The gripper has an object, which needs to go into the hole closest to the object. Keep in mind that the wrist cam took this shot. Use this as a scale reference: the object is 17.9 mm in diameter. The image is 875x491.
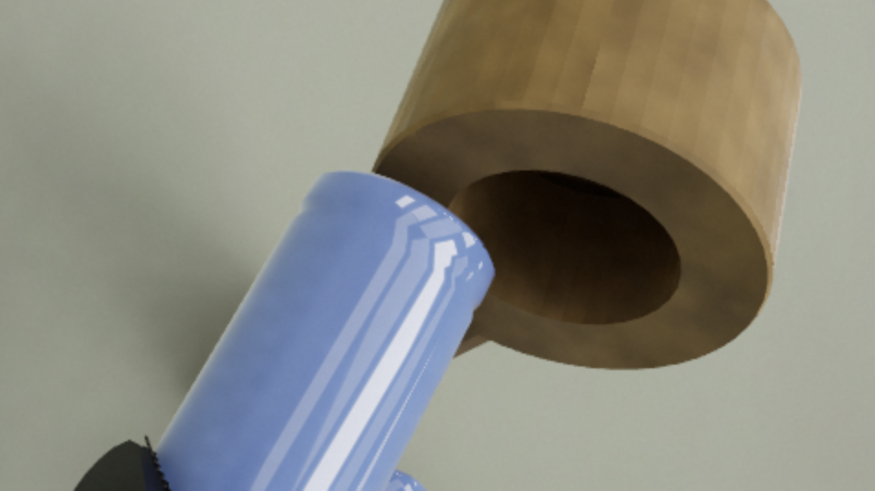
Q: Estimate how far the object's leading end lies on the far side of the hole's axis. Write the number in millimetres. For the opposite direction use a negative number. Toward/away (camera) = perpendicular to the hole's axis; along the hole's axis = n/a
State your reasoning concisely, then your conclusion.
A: Leading end at x=407, y=222, hole at x=559, y=251
Gap along the axis ≈ 3.6 mm
Pushed straight in, it lands at x=418, y=192
Its miss has a component of 11.3 px nearer to the camera
Scale that way ≈ 6.72 px/mm
Offset = 11.3 / 6.72 = 1.7 mm
Final answer: -1.7
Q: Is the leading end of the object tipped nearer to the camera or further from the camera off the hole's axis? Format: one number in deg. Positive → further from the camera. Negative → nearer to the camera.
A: -15
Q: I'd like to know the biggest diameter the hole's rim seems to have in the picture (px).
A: 242
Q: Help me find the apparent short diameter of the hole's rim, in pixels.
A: 143
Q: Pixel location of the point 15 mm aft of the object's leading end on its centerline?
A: x=326, y=369
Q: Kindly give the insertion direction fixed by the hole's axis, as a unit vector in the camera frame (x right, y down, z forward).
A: [0.31, -0.73, 0.61]
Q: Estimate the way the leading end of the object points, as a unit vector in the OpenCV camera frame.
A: [0.46, -0.81, 0.36]
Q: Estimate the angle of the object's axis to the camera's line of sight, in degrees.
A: 70
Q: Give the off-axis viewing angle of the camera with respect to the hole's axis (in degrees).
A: 53
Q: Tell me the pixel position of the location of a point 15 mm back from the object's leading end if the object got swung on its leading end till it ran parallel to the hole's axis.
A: x=353, y=361
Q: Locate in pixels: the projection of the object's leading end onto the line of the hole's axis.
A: x=550, y=282
